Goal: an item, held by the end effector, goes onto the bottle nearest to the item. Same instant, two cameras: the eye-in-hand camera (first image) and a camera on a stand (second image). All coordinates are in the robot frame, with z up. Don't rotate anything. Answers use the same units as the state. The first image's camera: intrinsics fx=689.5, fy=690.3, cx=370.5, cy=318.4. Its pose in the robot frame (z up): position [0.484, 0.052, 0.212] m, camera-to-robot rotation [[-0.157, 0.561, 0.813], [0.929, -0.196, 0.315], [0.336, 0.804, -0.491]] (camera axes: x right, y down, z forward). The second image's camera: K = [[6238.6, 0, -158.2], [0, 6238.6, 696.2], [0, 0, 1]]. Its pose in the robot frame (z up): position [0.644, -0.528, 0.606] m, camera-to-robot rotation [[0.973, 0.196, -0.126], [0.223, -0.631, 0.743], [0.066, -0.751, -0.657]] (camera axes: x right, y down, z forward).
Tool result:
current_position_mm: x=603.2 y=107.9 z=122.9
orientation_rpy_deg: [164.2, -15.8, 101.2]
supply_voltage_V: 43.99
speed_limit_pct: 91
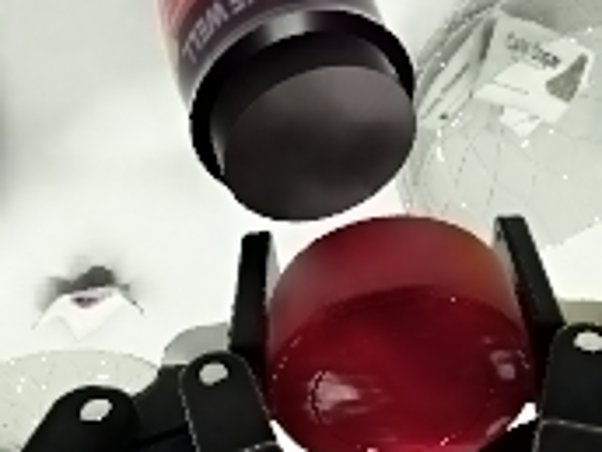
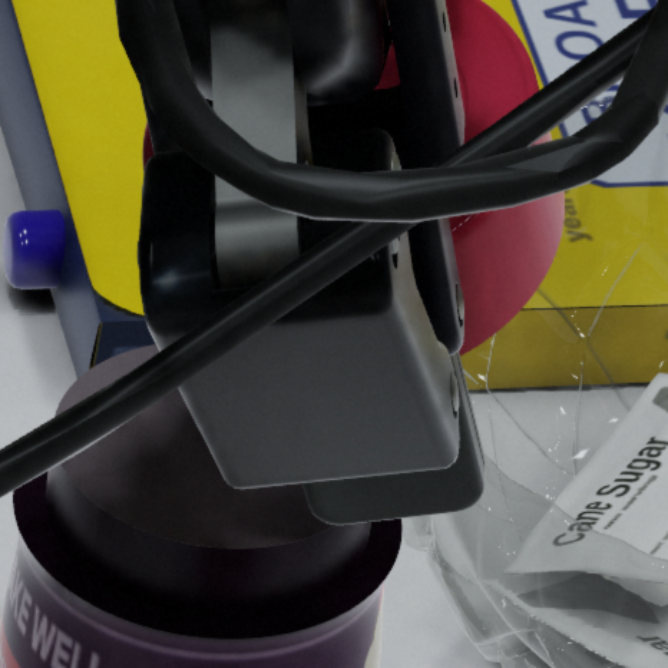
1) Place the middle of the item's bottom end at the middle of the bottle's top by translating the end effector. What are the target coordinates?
x=588.8 y=102.2 z=89.3

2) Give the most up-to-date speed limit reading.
91%
